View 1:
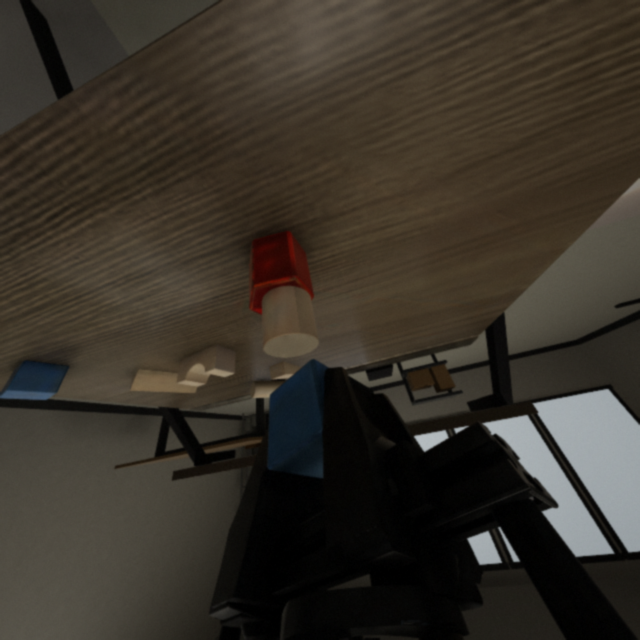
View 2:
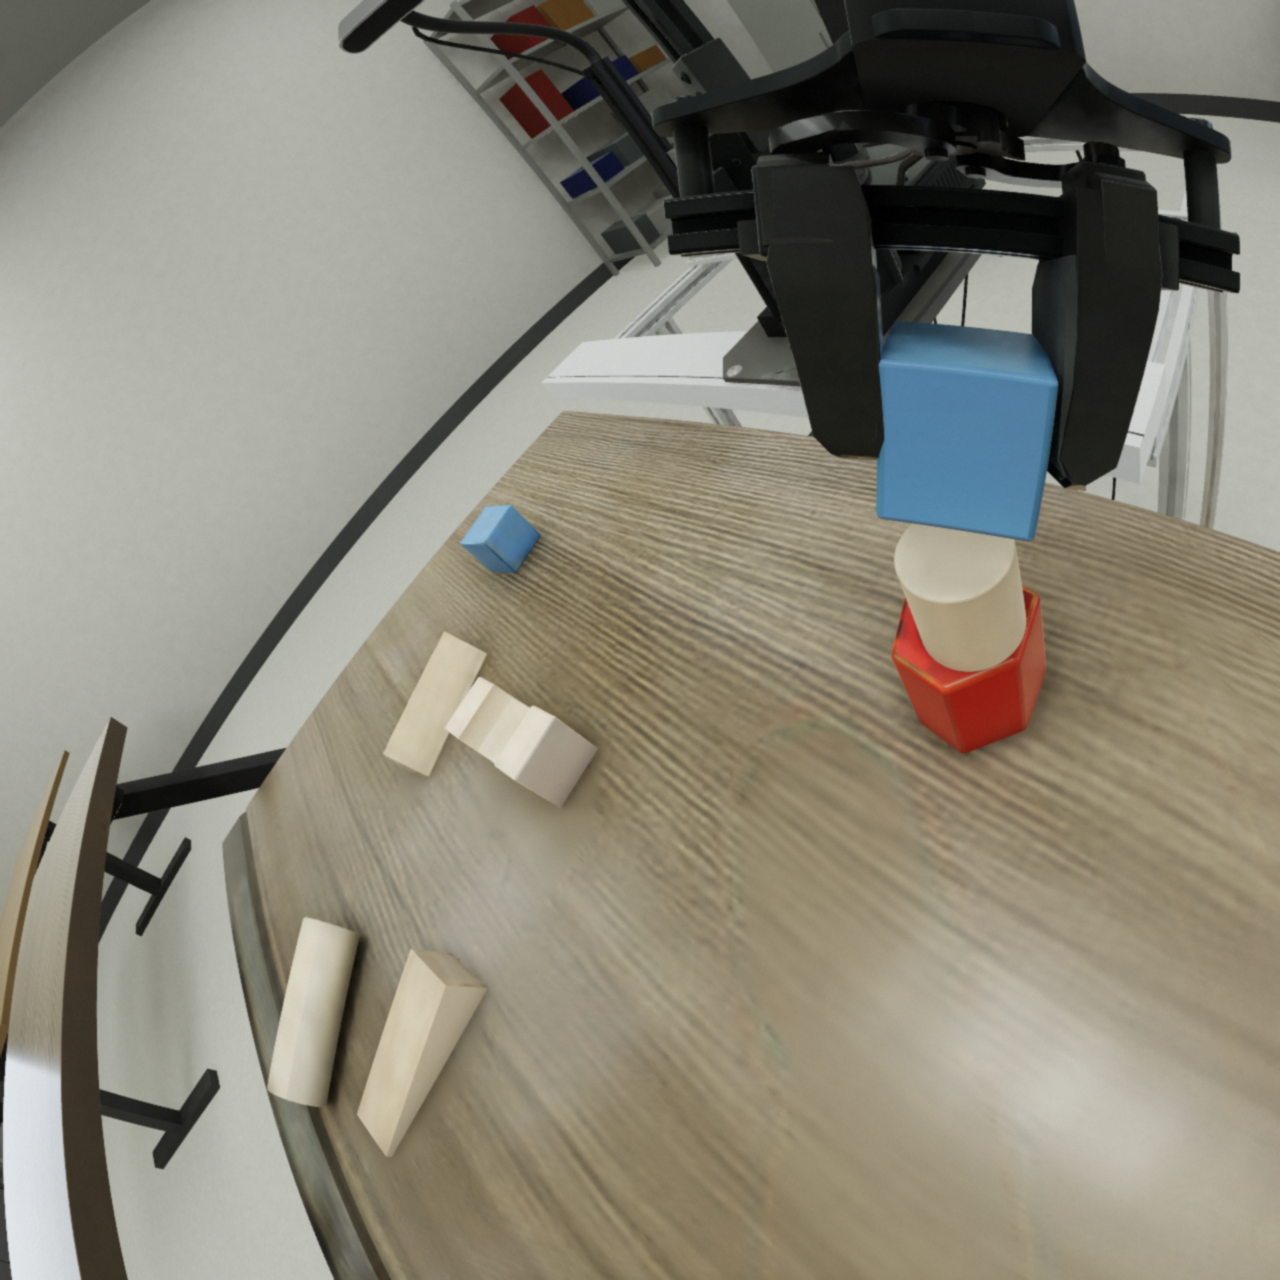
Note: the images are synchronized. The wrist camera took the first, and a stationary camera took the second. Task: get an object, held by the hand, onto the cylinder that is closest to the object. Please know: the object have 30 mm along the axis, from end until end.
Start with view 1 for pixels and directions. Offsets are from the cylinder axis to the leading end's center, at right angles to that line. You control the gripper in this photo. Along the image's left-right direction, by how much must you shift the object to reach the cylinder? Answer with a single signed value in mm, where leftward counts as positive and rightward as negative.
+7.7 mm

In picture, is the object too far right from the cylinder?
Yes

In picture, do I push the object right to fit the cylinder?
No

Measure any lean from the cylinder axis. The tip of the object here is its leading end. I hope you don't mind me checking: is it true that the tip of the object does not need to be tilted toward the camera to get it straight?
No

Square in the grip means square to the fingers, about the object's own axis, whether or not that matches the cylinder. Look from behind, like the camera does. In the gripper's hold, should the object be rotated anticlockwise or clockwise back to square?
It should be rotated anticlockwise by 6 degrees.

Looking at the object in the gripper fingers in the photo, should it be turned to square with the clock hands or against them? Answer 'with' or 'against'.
against

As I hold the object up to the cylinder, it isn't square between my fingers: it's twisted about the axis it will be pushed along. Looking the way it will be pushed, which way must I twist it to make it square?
Counterclockwise
